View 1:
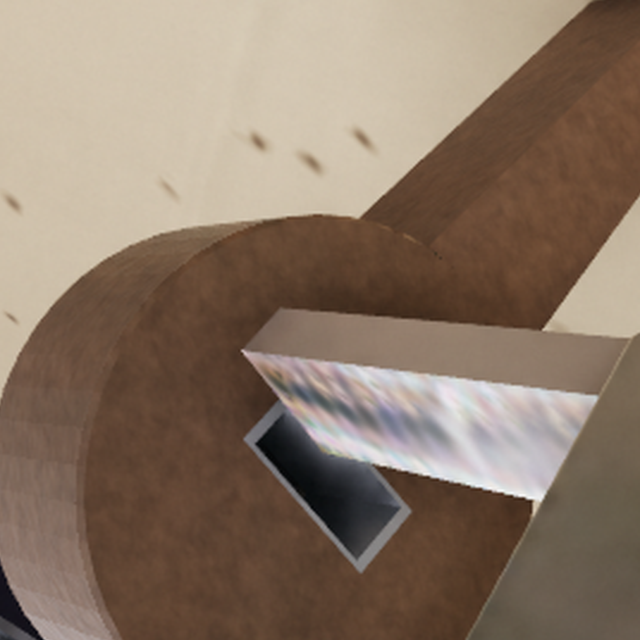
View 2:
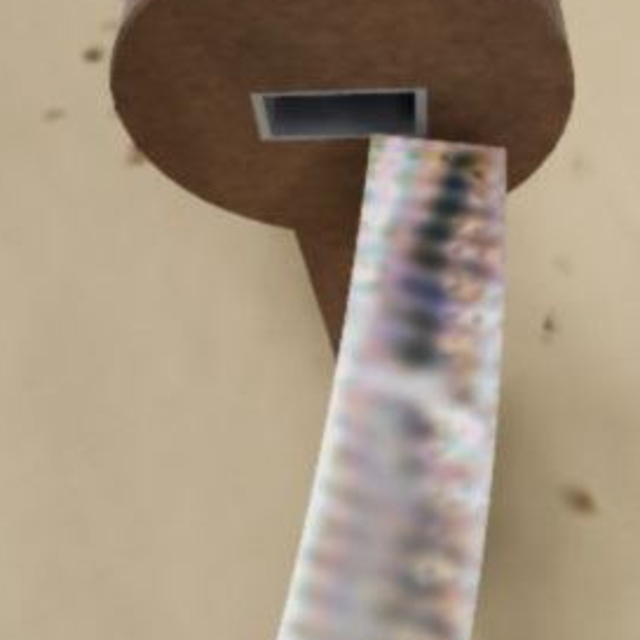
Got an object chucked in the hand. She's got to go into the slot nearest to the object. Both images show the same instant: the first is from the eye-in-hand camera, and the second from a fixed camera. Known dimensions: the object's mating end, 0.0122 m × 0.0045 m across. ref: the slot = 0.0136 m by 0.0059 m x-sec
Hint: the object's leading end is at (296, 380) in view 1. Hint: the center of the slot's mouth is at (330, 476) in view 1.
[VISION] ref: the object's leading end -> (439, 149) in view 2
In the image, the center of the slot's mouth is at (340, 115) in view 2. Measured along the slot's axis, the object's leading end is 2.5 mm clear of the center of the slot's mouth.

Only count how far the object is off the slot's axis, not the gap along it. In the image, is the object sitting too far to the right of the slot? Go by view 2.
Yes
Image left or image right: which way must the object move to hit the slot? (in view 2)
Image left
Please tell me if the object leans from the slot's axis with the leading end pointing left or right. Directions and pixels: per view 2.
right
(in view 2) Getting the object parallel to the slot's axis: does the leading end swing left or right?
left
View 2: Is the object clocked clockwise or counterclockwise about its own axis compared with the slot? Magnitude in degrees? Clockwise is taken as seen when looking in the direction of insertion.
2° counterclockwise
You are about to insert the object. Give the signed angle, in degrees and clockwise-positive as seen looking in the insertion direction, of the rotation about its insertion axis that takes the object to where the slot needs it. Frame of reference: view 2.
+2°
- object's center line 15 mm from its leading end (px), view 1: (407, 399)
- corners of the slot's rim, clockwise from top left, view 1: (303, 390), (401, 506), (357, 561), (254, 444)
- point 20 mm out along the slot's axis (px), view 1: (472, 494)
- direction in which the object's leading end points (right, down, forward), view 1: [-0.63, 0.00, 0.78]
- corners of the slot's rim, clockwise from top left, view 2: (261, 96), (415, 91), (416, 133), (271, 136)
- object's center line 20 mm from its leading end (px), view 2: (419, 357)
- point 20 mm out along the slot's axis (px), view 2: (327, 317)
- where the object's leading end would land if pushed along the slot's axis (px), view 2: (438, 127)
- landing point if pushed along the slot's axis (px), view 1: (280, 379)
